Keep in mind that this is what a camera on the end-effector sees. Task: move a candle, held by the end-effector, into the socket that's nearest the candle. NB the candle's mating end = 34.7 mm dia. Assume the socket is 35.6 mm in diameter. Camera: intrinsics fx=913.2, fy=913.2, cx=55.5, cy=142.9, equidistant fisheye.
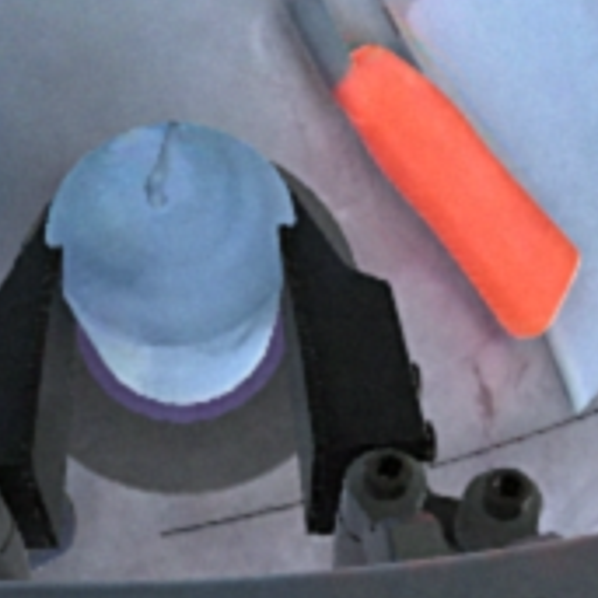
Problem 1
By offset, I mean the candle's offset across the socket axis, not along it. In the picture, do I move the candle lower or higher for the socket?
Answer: Move it higher in the picture.
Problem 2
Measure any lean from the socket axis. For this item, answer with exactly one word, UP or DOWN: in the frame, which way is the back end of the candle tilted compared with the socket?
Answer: UP
